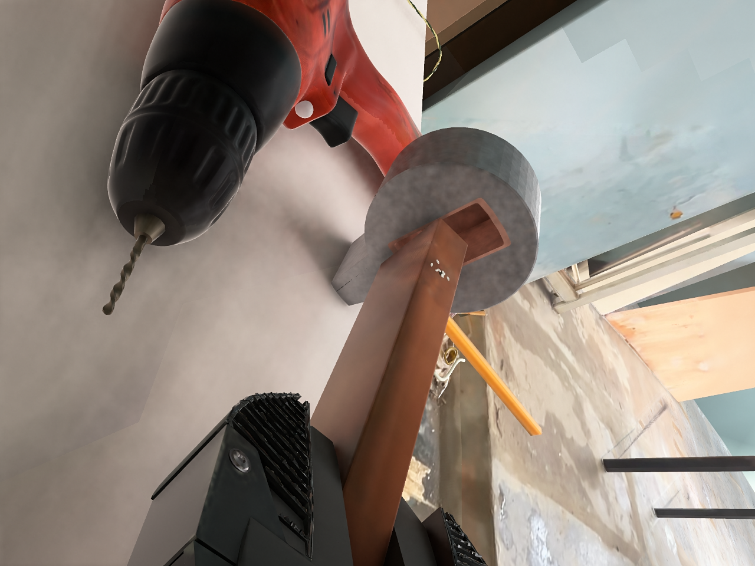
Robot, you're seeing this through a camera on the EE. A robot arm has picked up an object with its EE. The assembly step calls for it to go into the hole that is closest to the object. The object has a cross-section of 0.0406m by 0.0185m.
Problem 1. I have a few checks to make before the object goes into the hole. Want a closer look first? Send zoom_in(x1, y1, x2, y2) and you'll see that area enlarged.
zoom_in(210, 120, 600, 510)
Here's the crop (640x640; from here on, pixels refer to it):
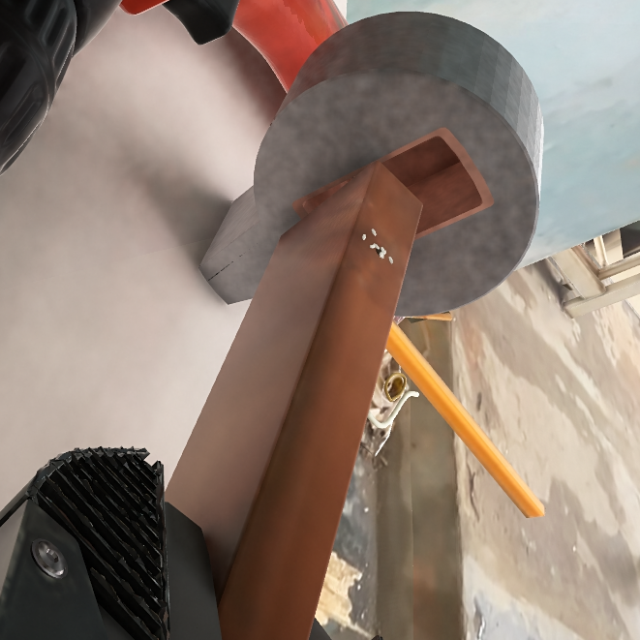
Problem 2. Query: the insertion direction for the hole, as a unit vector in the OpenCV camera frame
[0.24, -0.56, 0.79]
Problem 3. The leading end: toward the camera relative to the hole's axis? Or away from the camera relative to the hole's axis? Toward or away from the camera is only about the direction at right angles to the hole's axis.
away
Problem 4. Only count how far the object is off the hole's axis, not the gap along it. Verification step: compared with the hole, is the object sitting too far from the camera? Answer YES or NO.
YES
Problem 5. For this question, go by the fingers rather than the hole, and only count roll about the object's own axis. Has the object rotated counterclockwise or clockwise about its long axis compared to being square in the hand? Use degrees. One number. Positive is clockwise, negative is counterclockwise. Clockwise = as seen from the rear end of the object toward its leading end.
+1
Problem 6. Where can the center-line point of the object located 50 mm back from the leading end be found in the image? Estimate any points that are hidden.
(308, 333)
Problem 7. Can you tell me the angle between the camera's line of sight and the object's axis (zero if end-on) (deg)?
34°
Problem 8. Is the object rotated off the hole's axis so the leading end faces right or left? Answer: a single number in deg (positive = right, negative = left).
+1
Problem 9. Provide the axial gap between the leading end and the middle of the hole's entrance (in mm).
2 mm
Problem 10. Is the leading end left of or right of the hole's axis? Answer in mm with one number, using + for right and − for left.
-9
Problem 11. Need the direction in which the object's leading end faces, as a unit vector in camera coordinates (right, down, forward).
[0.25, -0.57, 0.79]
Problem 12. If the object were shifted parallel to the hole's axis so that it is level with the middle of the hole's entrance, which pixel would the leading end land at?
(350, 218)
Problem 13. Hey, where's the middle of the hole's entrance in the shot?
(391, 203)
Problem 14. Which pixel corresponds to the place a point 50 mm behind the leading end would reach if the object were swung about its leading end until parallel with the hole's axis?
(311, 332)
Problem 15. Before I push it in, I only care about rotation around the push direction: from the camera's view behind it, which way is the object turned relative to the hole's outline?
Counterclockwise
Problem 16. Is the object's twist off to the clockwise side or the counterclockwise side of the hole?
counterclockwise
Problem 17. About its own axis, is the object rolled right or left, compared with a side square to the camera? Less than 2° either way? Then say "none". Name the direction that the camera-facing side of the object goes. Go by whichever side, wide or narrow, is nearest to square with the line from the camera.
right
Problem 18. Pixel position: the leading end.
(349, 222)
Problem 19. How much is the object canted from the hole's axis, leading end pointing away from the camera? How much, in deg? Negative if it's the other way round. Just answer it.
-1
